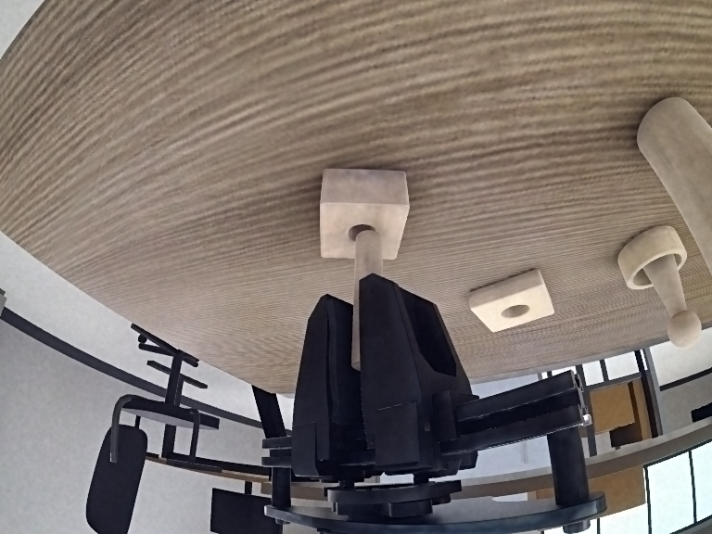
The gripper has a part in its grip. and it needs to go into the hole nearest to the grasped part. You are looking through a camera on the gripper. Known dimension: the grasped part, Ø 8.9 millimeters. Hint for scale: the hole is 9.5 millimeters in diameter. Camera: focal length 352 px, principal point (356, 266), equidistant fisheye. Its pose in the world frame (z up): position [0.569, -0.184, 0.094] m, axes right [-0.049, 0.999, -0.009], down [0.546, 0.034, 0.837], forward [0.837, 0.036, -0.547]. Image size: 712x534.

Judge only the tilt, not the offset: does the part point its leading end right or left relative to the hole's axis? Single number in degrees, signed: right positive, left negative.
0.8

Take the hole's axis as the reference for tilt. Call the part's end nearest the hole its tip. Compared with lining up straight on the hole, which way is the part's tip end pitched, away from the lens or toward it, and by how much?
Away from the lens, 4.4°

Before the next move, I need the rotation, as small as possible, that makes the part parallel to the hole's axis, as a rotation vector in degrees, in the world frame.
[-1, 4, 0]

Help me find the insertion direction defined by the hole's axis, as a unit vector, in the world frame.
[0.00, 0.00, -1.00]

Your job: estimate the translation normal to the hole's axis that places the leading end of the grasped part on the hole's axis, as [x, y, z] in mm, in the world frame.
[0.3, -2.1, 0.0]

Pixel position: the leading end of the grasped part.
(368, 237)

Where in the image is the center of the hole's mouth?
(362, 234)

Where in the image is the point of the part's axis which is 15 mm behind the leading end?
(368, 273)

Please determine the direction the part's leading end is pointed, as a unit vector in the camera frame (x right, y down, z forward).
[0.03, -0.79, 0.61]

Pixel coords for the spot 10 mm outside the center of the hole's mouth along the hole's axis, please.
(362, 258)

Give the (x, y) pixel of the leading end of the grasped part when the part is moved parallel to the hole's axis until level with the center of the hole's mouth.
(368, 234)
